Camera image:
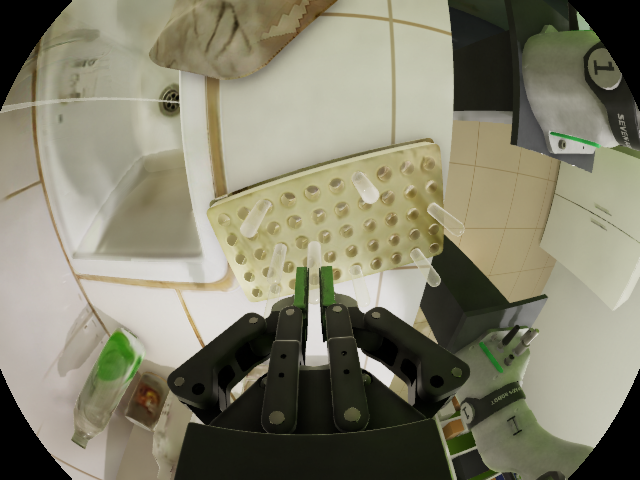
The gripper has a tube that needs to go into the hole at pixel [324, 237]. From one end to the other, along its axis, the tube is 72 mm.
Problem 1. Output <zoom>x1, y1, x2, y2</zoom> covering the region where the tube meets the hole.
<zoom>270, 210, 370, 310</zoom>
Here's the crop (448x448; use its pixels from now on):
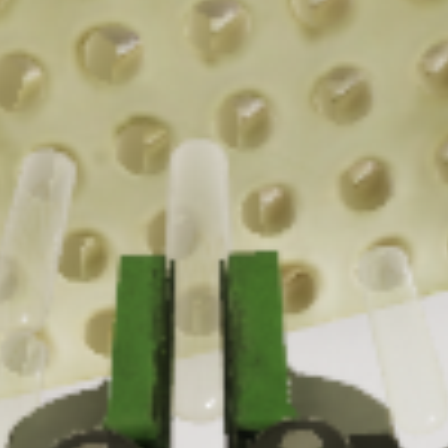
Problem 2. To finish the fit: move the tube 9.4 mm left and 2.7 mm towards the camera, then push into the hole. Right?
No. That move goes the wrong way. Shift the tube 9.4 mm right and 2.7 mm towards the camera. Then slide it straight in.
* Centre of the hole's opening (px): [244, 123]
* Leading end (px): [198, 164]
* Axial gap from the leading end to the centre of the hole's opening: 11.4 mm
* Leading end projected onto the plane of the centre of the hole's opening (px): [198, 138]
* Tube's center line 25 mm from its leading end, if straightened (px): [199, 233]
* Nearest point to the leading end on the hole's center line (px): [247, 149]
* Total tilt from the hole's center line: 1.1°
